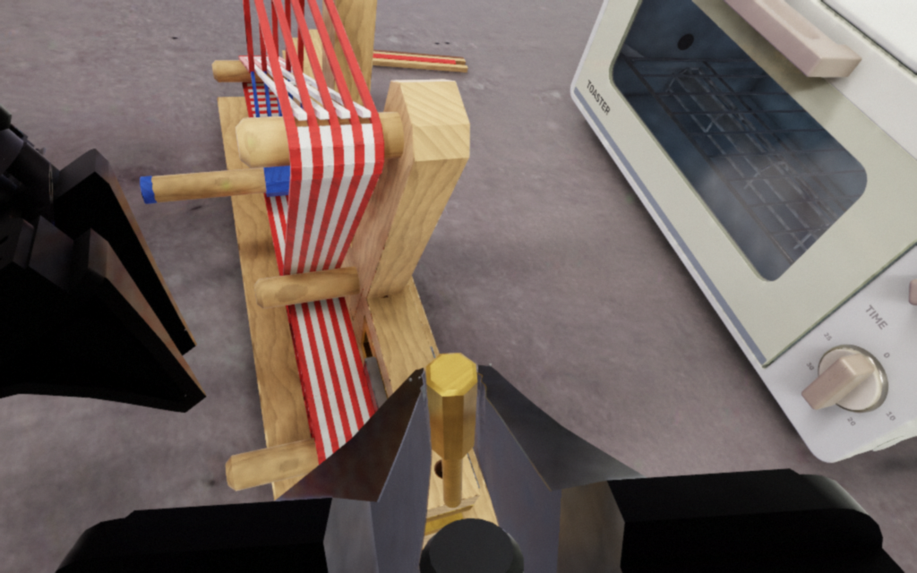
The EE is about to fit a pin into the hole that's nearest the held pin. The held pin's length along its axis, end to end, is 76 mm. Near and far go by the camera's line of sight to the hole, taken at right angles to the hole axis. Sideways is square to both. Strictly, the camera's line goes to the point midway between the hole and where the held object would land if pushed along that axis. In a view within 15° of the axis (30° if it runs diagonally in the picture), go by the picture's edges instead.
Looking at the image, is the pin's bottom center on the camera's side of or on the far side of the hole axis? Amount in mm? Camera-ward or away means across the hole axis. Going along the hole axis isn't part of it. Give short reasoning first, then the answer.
Bottom at (452, 500), hole at (444, 468)
Gap along the axis ≈ 27.7 mm
Pushed straight in, it lands at (438, 524)
Its miss has a component of 51.2 px towards the camera
Scale that way ≈ 2.63 px/mm
Offset = 51.2 / 2.63 = 19.5 mm
Final answer: camera's side, 19.5 mm

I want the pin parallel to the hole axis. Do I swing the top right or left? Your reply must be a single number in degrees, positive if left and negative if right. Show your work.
Bottom at (452, 500)
50 mm back along its center line: (452, 426)
If it were straight, that would be at (489, 438)
The difference has a component of 38.0 px left
At about 3.89 px/mm, that's 38.0 / 3.89 = 9.8 mm
Its top leans asin(9.8 / 50) = 11° that way, so its bottom points right
Final answer: -11

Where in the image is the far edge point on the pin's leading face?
(456, 492)

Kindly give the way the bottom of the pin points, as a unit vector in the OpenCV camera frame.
[0.00, 0.67, 0.75]

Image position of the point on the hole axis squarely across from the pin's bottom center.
(458, 440)
